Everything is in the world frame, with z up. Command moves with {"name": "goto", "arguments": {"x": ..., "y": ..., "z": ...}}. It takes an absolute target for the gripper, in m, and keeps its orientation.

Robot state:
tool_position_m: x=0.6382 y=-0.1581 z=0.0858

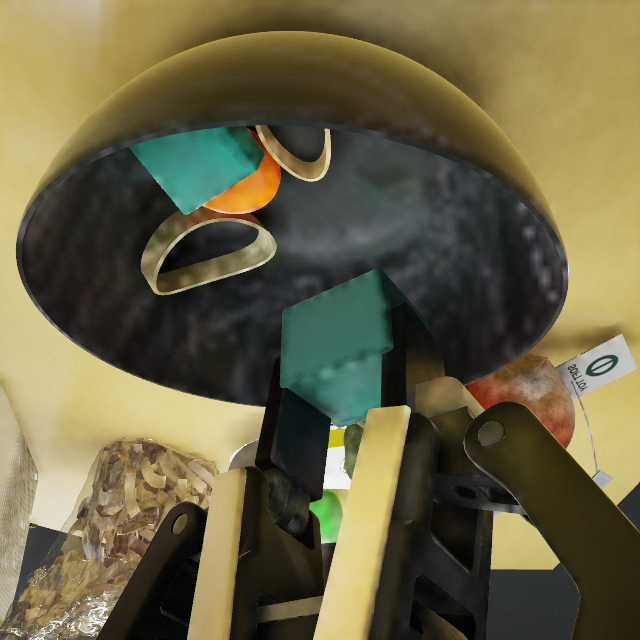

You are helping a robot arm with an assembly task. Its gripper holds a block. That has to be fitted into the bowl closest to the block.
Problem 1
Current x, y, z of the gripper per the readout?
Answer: x=0.6382 y=-0.1581 z=0.0858
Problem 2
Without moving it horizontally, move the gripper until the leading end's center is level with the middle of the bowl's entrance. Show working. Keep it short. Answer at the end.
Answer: Now at x=0.6382 y=-0.1581 z=0.0858
Move by x=0.0000 y=0.0000 z=-0.0042
x: 0.6382 + 0.0000 = 0.6382
y: -0.1581 + 0.0000 = -0.1581
z: 0.0858 - 0.0042 = 0.0816
Answer: {"name": "goto", "arguments": {"x": 0.6382, "y": -0.1581, "z": 0.0816}}
